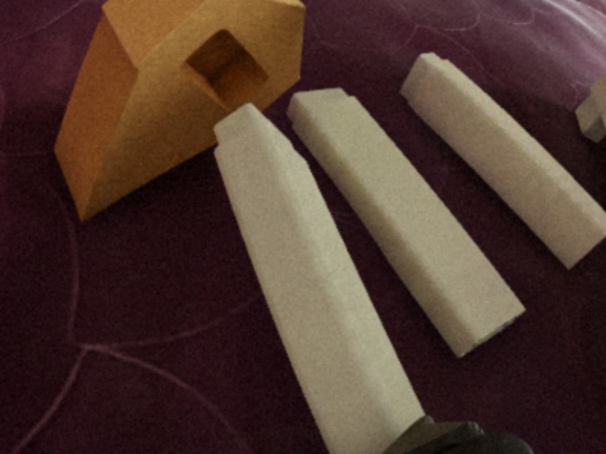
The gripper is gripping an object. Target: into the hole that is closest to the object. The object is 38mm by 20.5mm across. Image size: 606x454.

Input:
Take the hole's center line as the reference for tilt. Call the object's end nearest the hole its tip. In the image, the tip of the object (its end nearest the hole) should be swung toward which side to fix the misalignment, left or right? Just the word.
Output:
left
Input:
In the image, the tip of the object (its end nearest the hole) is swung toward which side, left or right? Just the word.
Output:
right
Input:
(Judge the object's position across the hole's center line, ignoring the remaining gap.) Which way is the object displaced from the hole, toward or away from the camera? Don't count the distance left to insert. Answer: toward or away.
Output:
away
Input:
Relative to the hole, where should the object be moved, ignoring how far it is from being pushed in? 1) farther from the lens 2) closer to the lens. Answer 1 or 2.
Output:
2
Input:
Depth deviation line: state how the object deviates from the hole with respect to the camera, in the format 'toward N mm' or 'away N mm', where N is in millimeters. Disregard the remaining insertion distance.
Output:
away 9.9 mm
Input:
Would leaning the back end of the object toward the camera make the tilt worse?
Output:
Yes
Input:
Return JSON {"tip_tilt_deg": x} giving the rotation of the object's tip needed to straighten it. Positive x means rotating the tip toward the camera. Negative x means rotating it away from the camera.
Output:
{"tip_tilt_deg": 5}
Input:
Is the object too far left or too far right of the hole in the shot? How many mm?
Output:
Left, 6.0 mm
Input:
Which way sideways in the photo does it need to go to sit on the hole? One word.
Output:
right
